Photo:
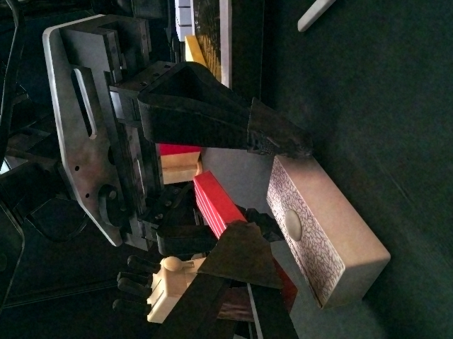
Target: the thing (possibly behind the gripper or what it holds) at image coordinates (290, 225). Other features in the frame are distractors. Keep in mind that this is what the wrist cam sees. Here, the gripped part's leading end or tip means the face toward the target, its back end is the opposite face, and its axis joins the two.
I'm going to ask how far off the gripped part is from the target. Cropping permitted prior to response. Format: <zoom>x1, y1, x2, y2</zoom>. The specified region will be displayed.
<zoom>130, 69, 400, 339</zoom>
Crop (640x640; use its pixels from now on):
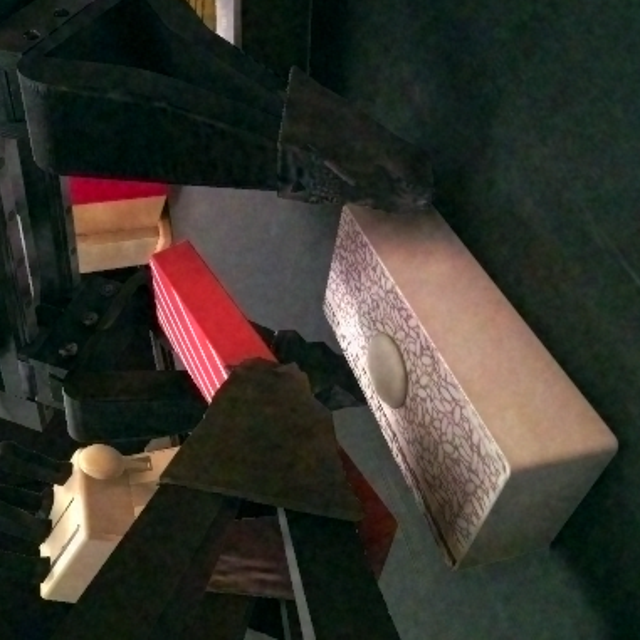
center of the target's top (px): (381, 371)
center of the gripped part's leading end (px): (271, 389)
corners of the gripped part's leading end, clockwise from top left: (186, 236), (402, 523), (379, 581), (192, 307)
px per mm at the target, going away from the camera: 1.9
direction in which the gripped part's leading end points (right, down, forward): [0.87, -0.34, 0.35]
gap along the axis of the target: 23.0 mm
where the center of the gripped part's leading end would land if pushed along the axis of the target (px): (374, 370)
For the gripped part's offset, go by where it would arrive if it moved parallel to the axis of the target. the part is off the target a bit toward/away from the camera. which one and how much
away, 3.4 mm
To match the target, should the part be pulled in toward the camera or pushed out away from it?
Pulled in
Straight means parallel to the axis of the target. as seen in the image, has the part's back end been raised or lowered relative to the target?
it's been lowered.
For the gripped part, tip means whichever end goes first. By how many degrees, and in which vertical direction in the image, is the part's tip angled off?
15° up
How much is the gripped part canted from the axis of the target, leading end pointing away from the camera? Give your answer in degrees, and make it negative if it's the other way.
+5
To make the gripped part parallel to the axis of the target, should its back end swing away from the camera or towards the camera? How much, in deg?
5° away
